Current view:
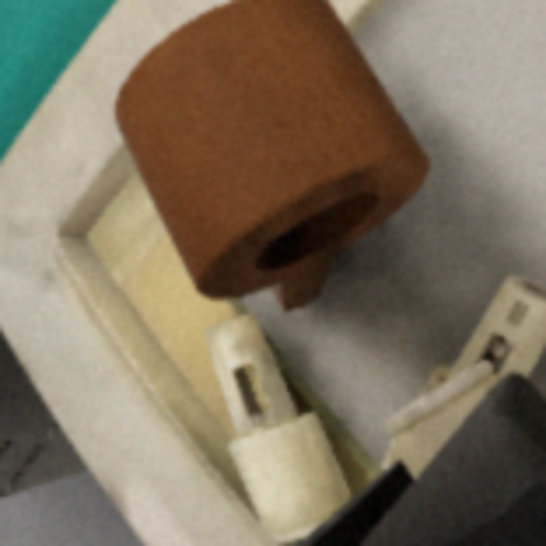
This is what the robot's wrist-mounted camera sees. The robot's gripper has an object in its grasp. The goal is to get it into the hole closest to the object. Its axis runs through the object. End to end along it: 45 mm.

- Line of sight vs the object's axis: 89.4°
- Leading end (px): [433, 390]
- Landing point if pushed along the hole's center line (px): [333, 229]
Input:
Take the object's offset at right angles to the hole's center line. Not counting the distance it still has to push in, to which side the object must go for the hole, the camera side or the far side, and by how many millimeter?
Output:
To the camera side, 3.4 mm.
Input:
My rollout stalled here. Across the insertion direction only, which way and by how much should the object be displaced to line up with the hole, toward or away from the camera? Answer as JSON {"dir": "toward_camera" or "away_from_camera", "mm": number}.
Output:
{"dir": "toward_camera", "mm": 3.4}
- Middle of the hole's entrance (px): [317, 232]
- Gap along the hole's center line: 29.2 mm
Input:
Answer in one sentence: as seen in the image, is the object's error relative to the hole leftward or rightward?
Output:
Its error is rightward.
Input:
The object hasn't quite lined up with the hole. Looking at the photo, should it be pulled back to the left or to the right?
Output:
It should be pulled back to the left.
